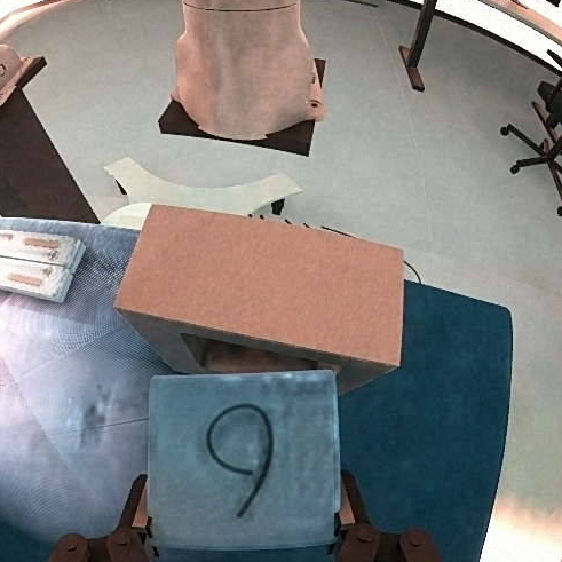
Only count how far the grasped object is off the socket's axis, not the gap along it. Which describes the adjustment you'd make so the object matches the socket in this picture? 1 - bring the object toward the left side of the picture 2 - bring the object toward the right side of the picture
2
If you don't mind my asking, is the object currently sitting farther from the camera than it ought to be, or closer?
closer
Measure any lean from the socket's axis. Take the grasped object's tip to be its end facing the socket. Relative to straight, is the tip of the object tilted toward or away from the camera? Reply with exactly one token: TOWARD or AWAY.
TOWARD
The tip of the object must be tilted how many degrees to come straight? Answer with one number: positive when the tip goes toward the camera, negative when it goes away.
-4°
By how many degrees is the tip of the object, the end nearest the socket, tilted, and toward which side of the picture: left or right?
15° to the left
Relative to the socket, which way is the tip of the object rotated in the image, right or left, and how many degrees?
Left, 15 degrees
